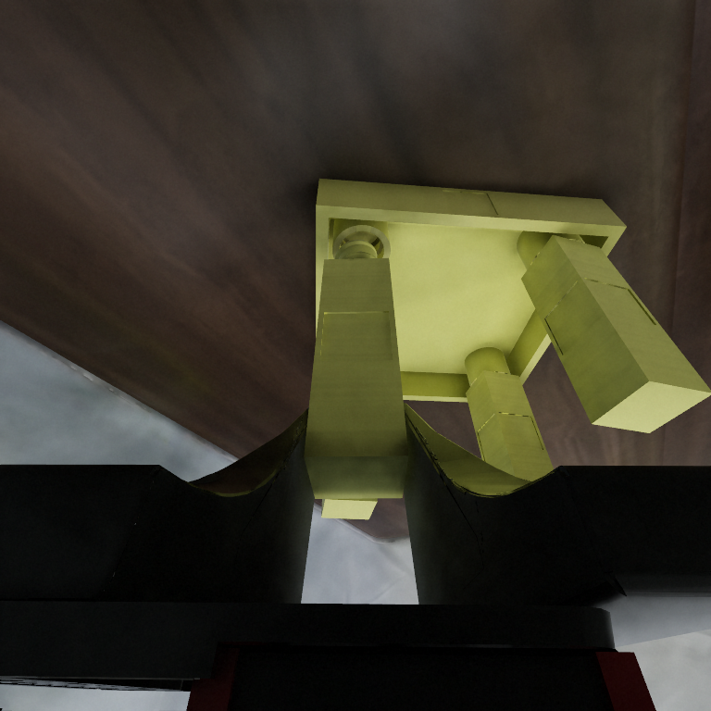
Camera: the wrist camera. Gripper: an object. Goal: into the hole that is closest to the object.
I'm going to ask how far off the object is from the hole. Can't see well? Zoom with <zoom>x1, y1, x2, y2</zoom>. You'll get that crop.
<zoom>280, 210, 460, 390</zoom>
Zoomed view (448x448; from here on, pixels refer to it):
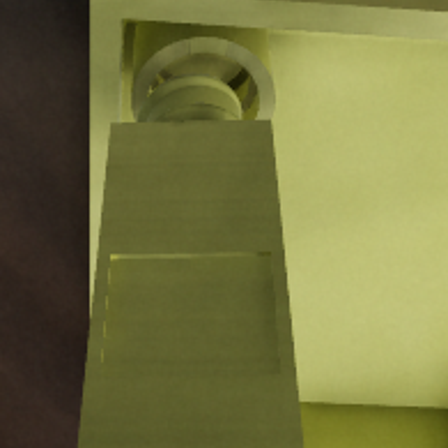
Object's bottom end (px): (193, 113)
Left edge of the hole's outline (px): (147, 105)
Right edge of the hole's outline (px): (259, 101)
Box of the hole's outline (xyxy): [147, 52, 259, 150]
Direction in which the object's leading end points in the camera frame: [0.00, -0.74, 0.68]
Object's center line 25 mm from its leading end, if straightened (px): (195, 186)
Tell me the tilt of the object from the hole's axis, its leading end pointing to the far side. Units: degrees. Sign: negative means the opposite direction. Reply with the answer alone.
1
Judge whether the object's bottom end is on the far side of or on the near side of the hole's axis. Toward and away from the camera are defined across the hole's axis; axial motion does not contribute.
Near side
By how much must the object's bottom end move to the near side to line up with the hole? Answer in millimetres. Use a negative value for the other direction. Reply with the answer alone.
-2.8
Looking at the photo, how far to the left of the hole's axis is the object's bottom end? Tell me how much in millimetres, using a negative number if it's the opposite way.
2.2
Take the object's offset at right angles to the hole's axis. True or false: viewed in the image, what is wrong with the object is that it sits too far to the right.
False
